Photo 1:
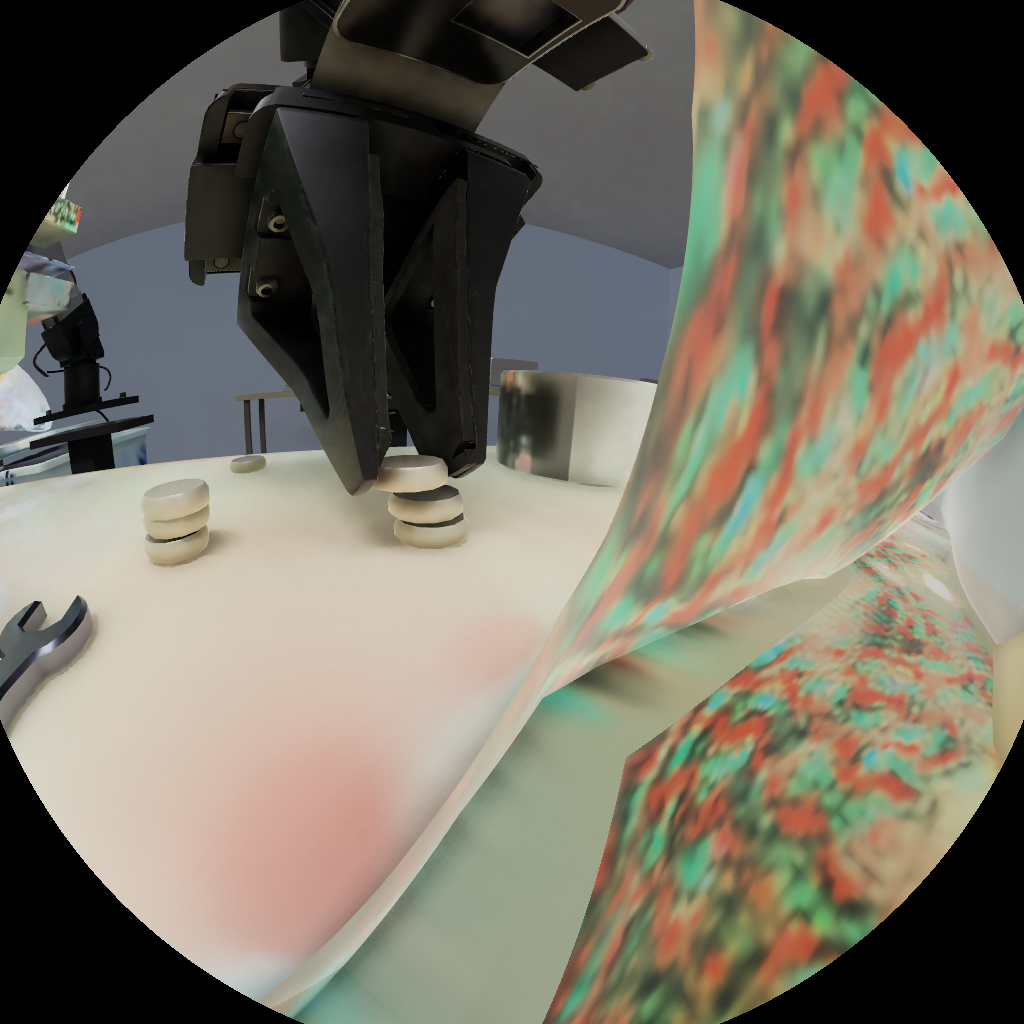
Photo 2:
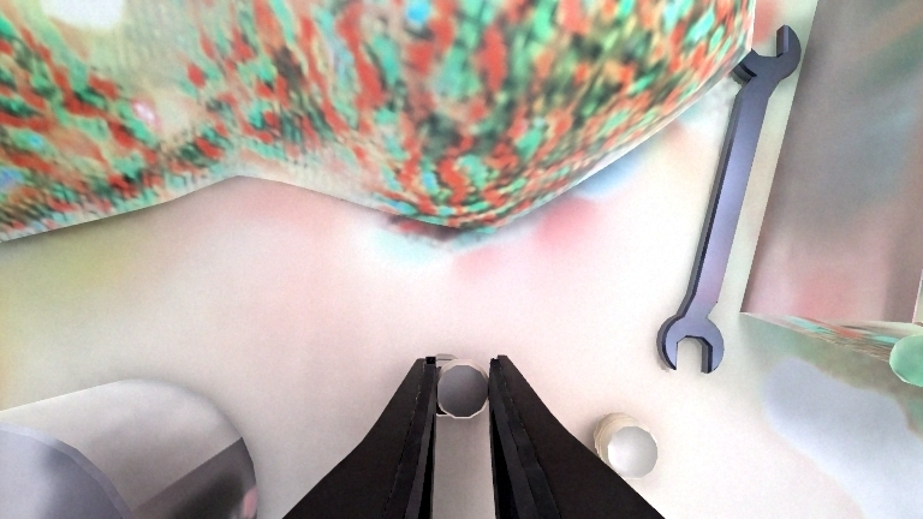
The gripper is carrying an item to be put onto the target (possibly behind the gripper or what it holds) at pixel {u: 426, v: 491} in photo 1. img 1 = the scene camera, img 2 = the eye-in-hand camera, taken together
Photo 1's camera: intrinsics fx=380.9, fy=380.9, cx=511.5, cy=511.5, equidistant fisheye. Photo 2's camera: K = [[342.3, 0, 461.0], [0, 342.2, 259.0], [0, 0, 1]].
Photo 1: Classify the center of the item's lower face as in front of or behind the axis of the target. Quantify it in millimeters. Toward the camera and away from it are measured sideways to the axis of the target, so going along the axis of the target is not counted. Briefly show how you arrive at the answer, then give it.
Photo 1: leading end at [408, 483], target at [426, 491]
Photo 2: leading end at [462, 386], target at [445, 390]
Let g be the gap along the axis, d the offset away from photo 1's camera, and s the offset to the right in photo 1
s ≈ -3.7 mm
In photo 1 it looks 1.7 mm out along the axis: 0.96 g + 0.28 d + 0.01 s = 1.7
In photo 2 it looks -1.6 mm out along the axis: 0.26 g + 0.91 d - 0.31 s = -1.6
Solving: g = 2.9 mm, d = -3.9 mm
=> In front, 3.9 mm
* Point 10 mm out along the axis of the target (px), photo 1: [426, 444]
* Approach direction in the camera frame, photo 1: [-0.07, 0.95, 0.32]
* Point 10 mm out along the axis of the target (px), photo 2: [443, 400]
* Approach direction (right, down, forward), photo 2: [-0.01, 0.10, 0.99]
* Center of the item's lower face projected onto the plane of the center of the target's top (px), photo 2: [462, 383]
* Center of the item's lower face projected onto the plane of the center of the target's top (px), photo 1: [408, 496]
